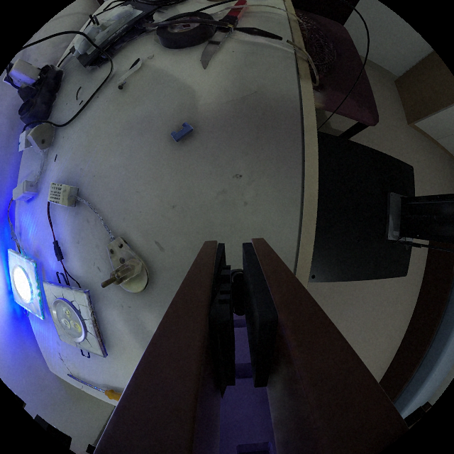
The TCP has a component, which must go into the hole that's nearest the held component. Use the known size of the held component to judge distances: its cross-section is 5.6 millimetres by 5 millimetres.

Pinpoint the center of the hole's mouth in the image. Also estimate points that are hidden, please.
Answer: x=246, y=370

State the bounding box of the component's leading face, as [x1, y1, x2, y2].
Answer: [231, 309, 246, 317]

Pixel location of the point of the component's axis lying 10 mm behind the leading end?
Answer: x=238, y=289

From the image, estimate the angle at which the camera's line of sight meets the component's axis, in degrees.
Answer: 60

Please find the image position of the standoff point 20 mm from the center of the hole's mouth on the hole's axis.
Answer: x=245, y=338

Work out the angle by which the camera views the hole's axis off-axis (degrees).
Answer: 43

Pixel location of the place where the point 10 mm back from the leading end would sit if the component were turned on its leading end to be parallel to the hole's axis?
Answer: x=238, y=289

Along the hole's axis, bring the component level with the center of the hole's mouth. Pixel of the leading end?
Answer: x=241, y=373

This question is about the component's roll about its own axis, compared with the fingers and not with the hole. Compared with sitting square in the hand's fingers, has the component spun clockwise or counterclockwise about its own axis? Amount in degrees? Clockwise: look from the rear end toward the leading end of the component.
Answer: Unclear from this view: probably between 0° and 30° counterclockwise. A closer look or another angle would help.

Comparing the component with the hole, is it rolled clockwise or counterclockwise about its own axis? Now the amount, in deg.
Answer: Can't tell exactly from this view: somewhere between 11° clockwise and 19° counterclockwise. A closer look or another angle would help.

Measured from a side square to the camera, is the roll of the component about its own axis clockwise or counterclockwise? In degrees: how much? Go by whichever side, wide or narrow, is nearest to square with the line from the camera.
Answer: Can't tell exactly from this view: probably between 5° clockwise and 25° counterclockwise. A closer look or another angle would help.

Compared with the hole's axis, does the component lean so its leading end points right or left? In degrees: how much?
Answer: 0°

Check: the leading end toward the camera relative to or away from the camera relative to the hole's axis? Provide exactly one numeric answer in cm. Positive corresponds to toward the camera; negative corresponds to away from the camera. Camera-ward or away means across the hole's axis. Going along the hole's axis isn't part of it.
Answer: 0.19

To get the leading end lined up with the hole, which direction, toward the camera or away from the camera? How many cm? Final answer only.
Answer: 0.19 cm away

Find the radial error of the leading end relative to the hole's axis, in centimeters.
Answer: 0.29
